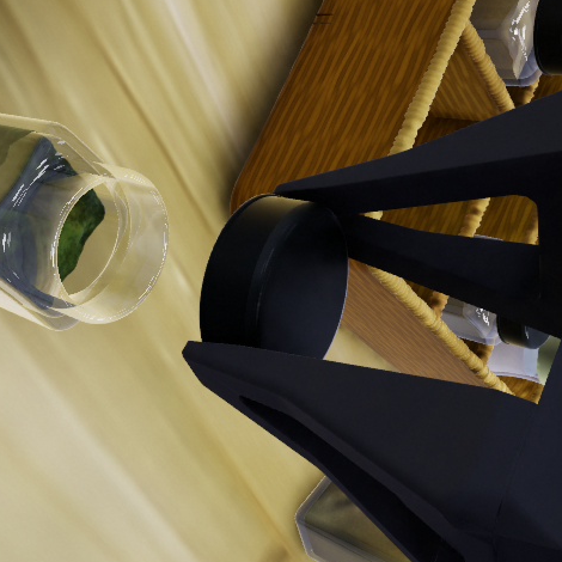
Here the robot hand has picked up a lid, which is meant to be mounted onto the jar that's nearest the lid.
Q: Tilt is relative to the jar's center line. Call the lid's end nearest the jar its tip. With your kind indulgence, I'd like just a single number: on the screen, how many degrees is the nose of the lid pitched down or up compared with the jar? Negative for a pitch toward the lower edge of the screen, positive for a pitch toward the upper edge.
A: -3°

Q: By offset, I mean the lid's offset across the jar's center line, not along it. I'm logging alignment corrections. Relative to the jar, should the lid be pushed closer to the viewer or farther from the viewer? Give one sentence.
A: It should be pushed closer to the viewer.

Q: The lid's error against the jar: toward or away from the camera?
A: Away

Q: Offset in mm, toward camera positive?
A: -18.9 mm

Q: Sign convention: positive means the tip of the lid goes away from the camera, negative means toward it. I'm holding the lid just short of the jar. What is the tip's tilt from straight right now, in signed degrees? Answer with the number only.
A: -7

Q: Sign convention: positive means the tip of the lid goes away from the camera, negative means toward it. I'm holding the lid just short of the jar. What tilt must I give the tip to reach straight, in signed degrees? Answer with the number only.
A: 7
